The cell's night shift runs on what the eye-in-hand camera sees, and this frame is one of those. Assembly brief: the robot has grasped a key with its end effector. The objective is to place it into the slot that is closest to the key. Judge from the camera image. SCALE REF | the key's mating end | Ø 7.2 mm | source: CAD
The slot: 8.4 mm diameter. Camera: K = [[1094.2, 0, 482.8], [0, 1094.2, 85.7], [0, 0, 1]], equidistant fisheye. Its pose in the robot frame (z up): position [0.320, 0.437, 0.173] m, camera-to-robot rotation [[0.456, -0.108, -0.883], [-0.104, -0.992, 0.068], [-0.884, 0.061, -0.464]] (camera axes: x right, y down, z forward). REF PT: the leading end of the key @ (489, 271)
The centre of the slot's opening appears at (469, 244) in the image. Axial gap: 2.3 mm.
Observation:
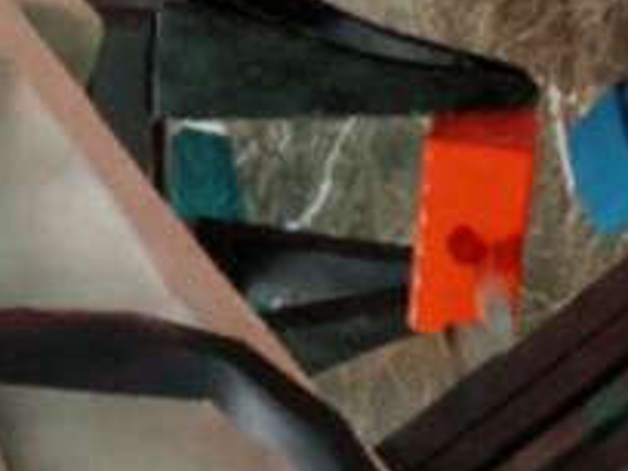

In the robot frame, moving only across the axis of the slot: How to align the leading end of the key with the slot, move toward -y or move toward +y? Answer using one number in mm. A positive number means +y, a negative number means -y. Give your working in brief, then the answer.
Move to the right ≈ -4.3 mm, along [0.45, -0.24, -0.86]
Move further from the camera ≈ -3.6 mm, along [-0.40, -0.92, 0.05]
y: -4.3 × -0.24 + -3.6 × -0.92 = 4.3 mm
Answer: 4.3

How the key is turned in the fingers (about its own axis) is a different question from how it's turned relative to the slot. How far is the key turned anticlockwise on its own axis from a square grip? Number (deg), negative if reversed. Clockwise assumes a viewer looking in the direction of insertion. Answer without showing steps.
-1

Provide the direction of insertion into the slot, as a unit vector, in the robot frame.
[-0.80, 0.32, -0.51]

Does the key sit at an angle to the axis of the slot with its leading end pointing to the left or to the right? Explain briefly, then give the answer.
Leading end at (489, 271)
30 mm back along its center line: (497, 348)
If it were straight, that would be at (479, 351)
The difference has a component of 17.8 px to the right
At about 6.39 px/mm, that's 17.8 / 6.39 = 2.8 mm
Its rear end leans asin(2.8 / 30) = 5° that way, so its leading end points to the left
Answer: left

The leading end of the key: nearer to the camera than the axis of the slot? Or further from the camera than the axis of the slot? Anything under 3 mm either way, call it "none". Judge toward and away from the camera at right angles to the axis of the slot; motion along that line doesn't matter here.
further

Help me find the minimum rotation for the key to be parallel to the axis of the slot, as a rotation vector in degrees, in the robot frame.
[-1, -5, -1]

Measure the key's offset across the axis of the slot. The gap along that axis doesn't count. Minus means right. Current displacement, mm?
-4.3 mm

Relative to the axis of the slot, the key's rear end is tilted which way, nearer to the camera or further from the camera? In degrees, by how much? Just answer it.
2° nearer
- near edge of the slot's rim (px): (472, 223)
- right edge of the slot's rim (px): (492, 248)
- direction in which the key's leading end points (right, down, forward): [-0.04, -0.25, 0.97]
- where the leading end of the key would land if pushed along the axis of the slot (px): (489, 265)
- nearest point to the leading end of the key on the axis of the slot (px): (468, 249)
